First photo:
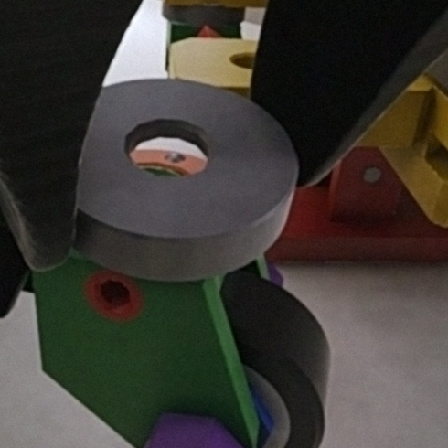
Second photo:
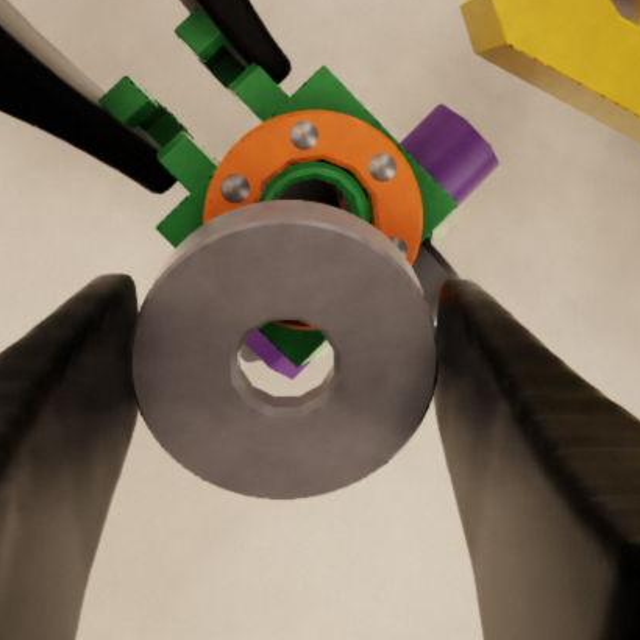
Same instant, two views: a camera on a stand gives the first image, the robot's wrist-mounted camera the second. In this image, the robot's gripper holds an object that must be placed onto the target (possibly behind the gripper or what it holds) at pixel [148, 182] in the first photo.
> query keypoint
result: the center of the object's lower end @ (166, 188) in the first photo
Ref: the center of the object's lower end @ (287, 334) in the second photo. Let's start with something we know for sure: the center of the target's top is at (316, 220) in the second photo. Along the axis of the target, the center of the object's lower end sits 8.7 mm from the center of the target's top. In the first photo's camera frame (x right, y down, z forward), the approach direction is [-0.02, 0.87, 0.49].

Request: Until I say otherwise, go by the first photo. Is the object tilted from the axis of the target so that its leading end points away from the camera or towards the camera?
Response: away
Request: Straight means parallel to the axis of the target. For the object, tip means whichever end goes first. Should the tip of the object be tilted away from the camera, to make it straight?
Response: No
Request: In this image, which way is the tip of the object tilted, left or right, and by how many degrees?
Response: Left, 2 degrees
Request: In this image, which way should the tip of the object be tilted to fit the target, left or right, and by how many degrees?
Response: Right, 2 degrees
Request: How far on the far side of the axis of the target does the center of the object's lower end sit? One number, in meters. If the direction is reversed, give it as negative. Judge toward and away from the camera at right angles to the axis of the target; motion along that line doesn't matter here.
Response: -0.0184
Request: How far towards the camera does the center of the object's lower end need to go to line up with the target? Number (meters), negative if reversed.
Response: -0.0184
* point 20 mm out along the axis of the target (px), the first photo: (150, 98)
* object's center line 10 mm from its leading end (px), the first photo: (169, 148)
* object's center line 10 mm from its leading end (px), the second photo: (286, 366)
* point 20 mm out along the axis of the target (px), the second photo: (328, 234)
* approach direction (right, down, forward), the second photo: [-0.14, 0.01, 0.99]
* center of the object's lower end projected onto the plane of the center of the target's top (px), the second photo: (285, 321)
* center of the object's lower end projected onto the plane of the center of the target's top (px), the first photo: (165, 226)
